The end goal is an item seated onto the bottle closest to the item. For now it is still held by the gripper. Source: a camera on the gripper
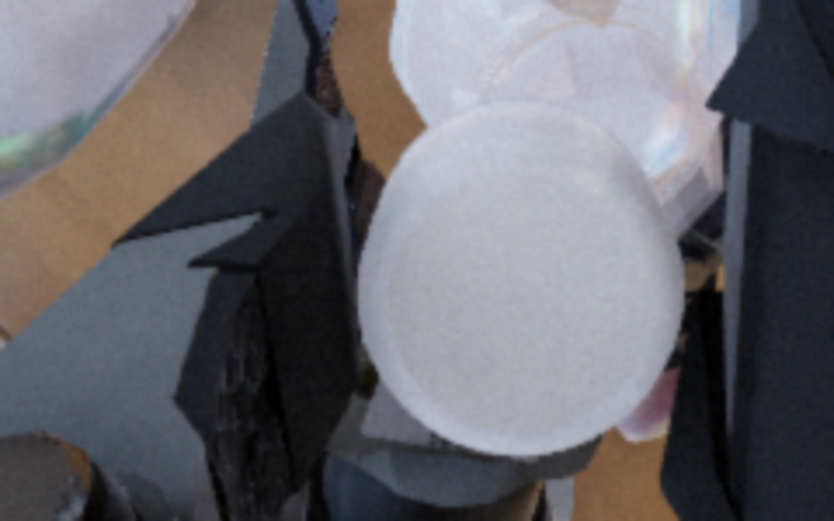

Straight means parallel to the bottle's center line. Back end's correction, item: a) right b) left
b

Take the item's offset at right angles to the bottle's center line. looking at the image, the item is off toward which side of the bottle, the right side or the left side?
the left side

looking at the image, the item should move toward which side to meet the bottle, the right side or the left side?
the right side

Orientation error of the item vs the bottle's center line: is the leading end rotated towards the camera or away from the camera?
Away

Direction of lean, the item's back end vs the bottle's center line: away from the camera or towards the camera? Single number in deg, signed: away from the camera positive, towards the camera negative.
-18

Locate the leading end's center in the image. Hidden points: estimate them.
[517, 234]

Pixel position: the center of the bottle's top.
[627, 170]

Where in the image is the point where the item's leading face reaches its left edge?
[378, 260]

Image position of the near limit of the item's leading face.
[491, 97]

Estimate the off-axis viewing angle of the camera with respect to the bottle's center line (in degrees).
34°

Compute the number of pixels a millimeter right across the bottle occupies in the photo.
8.5

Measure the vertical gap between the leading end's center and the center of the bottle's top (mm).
10.7 mm

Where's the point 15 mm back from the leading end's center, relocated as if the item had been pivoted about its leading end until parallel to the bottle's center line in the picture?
[523, 338]

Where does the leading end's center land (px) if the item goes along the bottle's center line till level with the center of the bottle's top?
[514, 178]
